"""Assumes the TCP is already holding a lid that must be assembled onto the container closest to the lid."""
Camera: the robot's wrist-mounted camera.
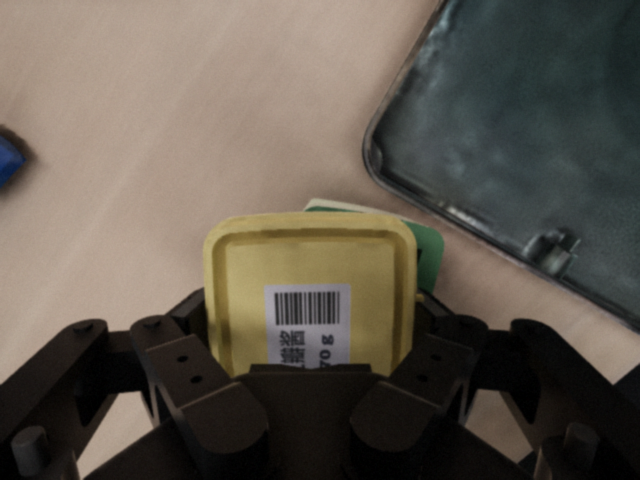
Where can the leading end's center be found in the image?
[316, 330]

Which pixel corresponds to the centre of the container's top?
[355, 301]

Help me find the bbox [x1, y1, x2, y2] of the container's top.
[268, 200, 452, 387]

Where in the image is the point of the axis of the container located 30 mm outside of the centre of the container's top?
[365, 337]

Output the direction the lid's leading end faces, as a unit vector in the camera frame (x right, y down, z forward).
[-0.03, -0.27, 0.96]

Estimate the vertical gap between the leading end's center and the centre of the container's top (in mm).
32.5

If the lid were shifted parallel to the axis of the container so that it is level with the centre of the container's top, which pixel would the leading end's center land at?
[315, 292]

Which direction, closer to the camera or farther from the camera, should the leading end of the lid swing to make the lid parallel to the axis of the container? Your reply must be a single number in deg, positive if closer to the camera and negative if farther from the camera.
1

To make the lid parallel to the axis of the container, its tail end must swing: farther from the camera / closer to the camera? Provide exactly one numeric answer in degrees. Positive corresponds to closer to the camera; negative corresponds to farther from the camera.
-1

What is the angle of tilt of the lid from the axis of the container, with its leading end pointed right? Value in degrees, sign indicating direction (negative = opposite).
0

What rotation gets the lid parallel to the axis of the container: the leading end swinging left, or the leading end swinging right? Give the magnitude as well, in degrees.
0°

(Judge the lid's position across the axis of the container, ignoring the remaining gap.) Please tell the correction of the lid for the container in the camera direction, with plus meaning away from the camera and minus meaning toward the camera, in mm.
+7.7 mm

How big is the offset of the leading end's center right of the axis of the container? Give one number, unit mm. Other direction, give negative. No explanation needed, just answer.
-17.7

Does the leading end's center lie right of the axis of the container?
no

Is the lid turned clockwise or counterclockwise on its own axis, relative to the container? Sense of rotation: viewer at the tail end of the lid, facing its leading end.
counterclockwise
